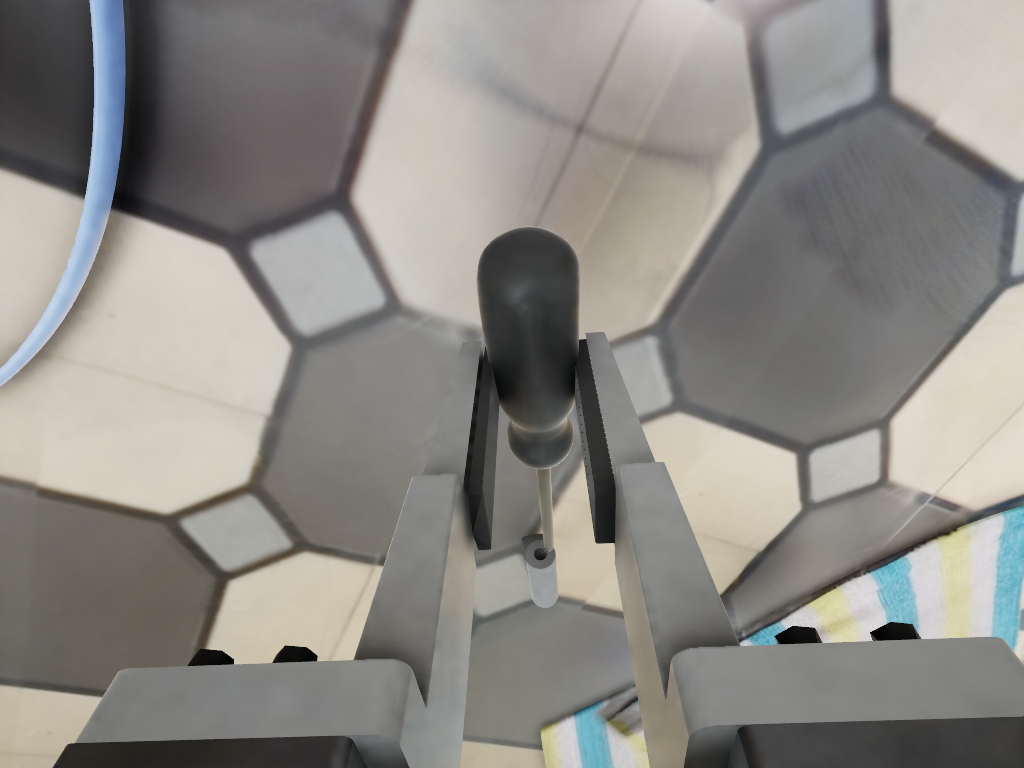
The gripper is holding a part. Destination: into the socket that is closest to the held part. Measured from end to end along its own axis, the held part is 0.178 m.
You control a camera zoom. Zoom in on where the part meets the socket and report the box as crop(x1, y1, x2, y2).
crop(480, 480, 580, 580)
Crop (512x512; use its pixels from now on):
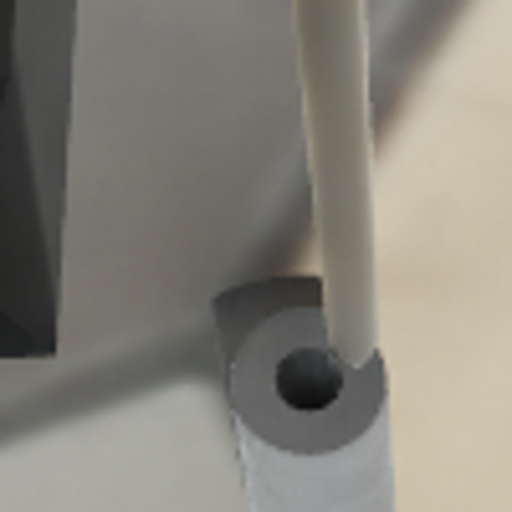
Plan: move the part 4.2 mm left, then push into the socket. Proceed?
No. Tilt the part's rear end 9.2° away from the camera, pivoting on its leading end. Then make that move, and guide it straight in.
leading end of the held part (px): (356, 360)
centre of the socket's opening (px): (308, 379)
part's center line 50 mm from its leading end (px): (340, 166)
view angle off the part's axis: 15.1°
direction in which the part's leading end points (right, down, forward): [0.08, 0.53, 0.85]
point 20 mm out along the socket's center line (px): (296, 274)
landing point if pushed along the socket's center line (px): (357, 378)
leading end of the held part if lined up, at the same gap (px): (306, 361)
